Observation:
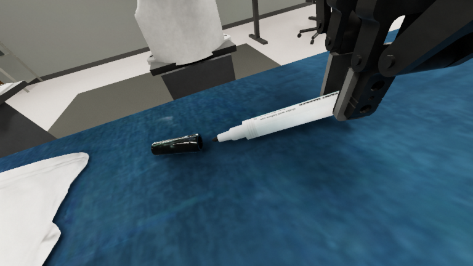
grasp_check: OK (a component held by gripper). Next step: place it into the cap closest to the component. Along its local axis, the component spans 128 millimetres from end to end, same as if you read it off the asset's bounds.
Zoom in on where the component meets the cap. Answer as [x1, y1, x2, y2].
[170, 80, 270, 180]
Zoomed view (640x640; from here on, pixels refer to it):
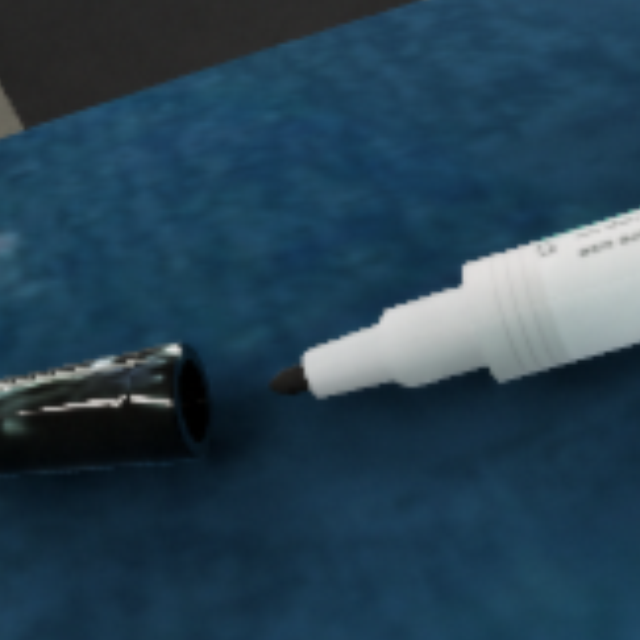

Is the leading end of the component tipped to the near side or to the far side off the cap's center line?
far side

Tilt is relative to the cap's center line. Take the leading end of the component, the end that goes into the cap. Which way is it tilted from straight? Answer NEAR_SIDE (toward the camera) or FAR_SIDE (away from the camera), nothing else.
FAR_SIDE

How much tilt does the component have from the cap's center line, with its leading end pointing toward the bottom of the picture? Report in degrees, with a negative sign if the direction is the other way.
8.0

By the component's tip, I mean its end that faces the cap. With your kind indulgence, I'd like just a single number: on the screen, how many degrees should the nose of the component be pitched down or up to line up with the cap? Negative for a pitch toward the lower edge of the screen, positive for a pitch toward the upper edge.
+8.0°

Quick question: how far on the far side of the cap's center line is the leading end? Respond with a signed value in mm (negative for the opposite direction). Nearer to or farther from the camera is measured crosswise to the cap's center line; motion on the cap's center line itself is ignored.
3.2

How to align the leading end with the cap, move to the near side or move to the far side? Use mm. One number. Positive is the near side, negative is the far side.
3.2
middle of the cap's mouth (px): (193, 400)
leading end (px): (271, 387)
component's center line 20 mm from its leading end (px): (403, 347)
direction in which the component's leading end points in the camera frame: [-0.93, 0.28, 0.22]
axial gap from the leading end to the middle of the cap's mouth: 10.3 mm
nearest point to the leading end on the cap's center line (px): (266, 390)
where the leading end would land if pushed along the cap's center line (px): (200, 397)
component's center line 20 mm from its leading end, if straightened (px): (411, 366)
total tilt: 11.4 degrees
